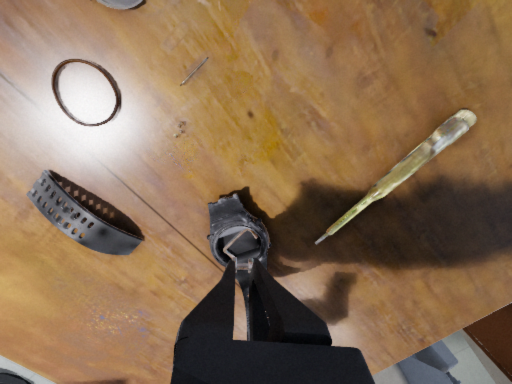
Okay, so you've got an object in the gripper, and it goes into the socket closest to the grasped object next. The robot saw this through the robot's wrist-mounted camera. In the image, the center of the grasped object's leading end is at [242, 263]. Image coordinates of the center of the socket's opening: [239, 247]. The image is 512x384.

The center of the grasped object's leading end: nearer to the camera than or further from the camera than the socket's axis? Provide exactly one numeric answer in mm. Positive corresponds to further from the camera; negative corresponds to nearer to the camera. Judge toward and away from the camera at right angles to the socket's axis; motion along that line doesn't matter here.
-4.9

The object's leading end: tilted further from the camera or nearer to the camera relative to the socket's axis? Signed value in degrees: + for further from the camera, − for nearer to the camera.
-14

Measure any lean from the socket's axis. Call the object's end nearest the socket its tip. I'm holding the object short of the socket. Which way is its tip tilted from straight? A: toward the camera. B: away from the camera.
A

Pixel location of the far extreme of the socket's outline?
[239, 265]

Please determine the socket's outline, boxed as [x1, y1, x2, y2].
[216, 227, 262, 265]

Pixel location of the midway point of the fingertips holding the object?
[242, 265]

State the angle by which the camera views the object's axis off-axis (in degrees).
52

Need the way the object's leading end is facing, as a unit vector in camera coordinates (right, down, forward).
[-0.03, -0.58, 0.81]

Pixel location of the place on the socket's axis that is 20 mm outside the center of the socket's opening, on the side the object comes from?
[239, 263]

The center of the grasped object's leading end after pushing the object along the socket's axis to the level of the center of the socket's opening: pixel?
[242, 241]
